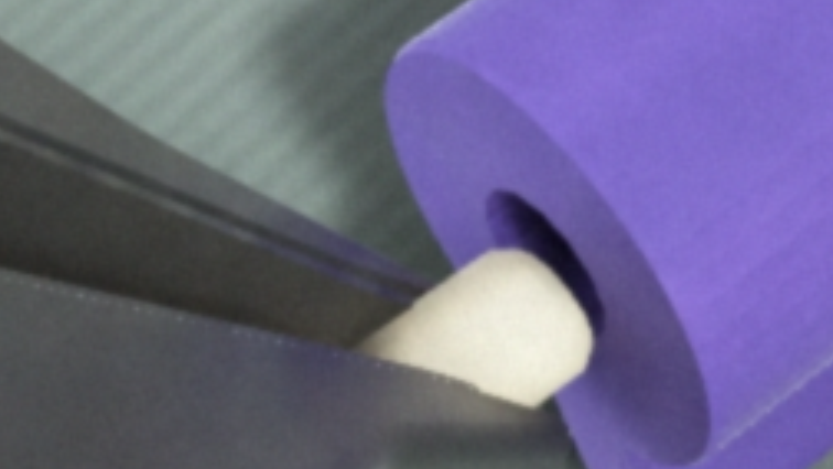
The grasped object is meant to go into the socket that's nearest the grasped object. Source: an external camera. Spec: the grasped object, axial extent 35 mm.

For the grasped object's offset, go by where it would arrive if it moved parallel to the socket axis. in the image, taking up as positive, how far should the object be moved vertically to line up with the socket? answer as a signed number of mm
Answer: +1.8 mm
